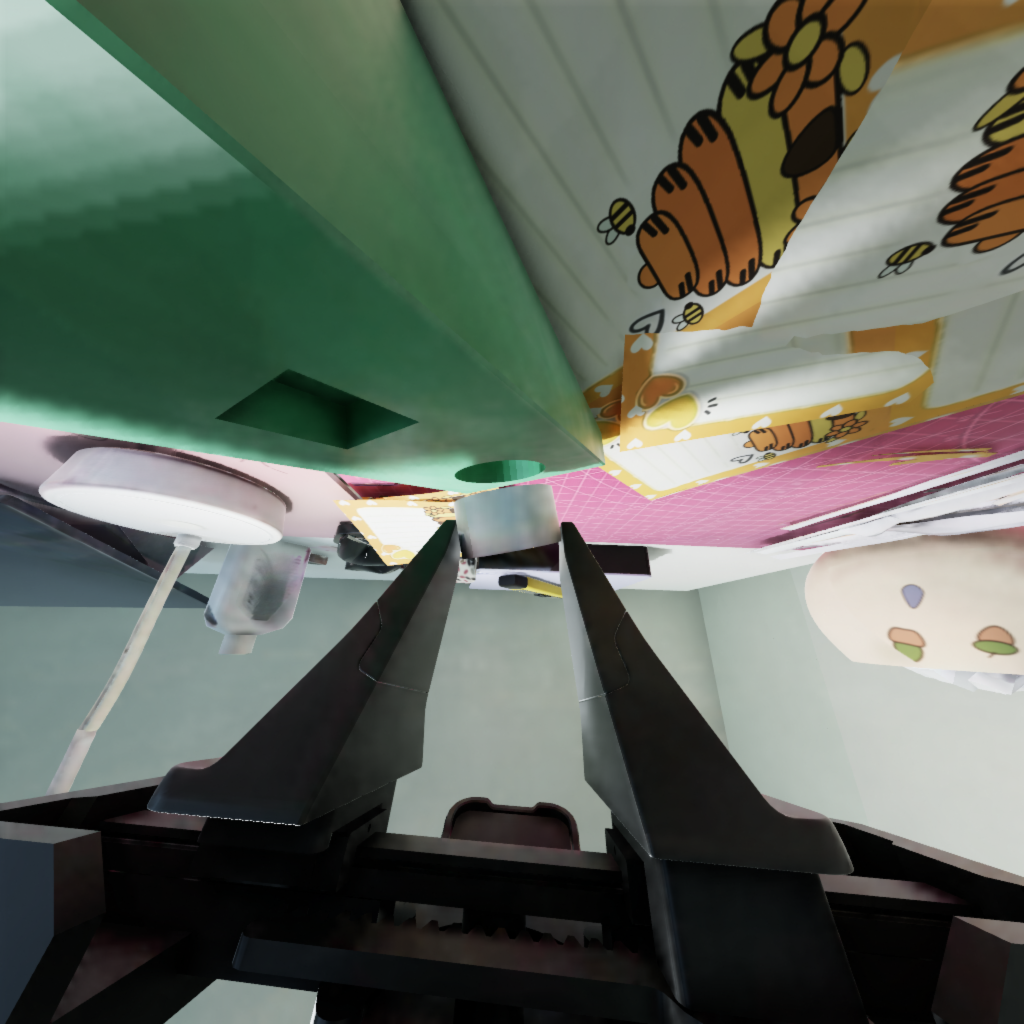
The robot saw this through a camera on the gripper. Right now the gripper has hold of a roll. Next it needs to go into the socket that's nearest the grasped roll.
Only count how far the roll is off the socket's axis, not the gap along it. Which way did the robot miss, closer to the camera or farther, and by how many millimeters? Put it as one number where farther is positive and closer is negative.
-11 mm

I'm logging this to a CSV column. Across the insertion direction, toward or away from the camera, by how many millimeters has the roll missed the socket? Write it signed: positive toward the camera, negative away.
11

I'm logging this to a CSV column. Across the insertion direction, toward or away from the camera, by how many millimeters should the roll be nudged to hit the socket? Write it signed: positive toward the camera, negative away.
-11

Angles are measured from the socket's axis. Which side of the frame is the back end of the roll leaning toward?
Right

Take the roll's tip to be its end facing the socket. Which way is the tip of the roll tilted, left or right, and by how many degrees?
Left, 4.4 degrees

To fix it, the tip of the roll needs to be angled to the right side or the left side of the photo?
It needs to be angled to the right side.
